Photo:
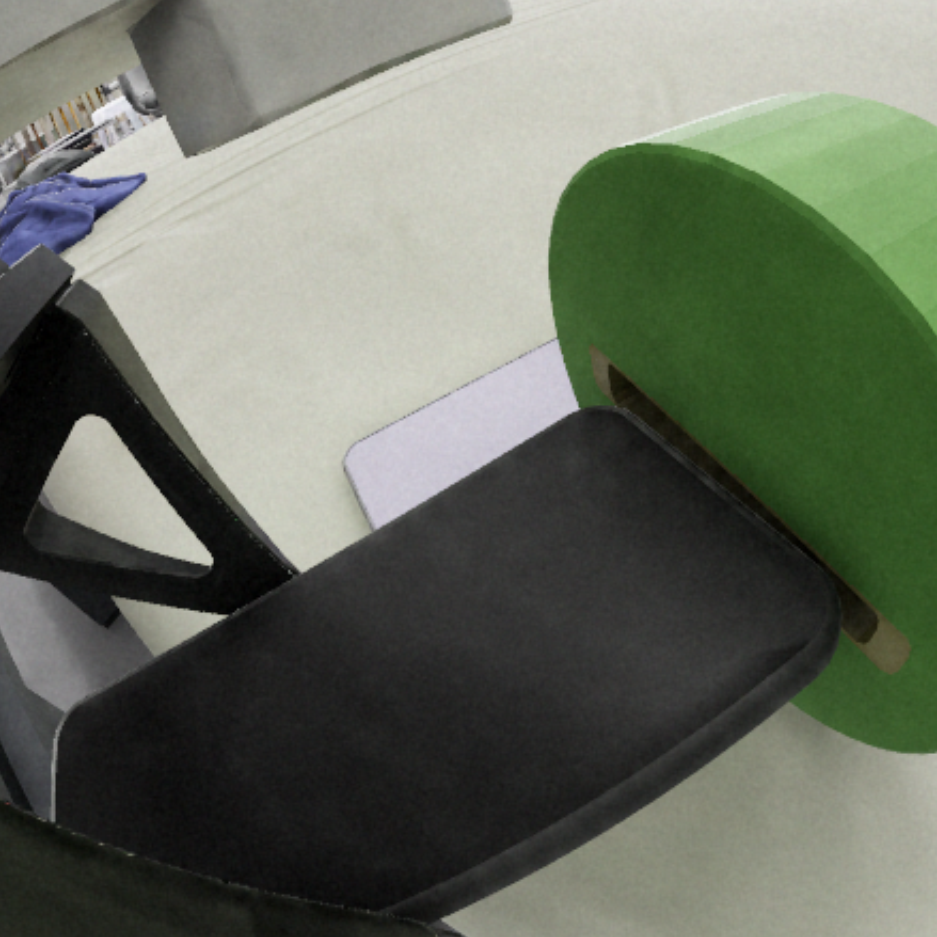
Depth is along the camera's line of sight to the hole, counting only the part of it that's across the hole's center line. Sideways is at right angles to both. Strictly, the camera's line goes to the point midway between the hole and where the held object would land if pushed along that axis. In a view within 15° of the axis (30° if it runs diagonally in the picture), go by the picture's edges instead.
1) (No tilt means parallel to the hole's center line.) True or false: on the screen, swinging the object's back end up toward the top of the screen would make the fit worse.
False

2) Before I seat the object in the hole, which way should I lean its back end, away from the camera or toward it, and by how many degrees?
Toward the camera, by 4 degrees.

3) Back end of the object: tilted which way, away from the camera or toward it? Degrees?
Away from the camera, 4°

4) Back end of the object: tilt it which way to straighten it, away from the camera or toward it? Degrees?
Toward the camera, 4°

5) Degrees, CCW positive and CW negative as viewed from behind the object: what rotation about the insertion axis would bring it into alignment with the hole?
-9°
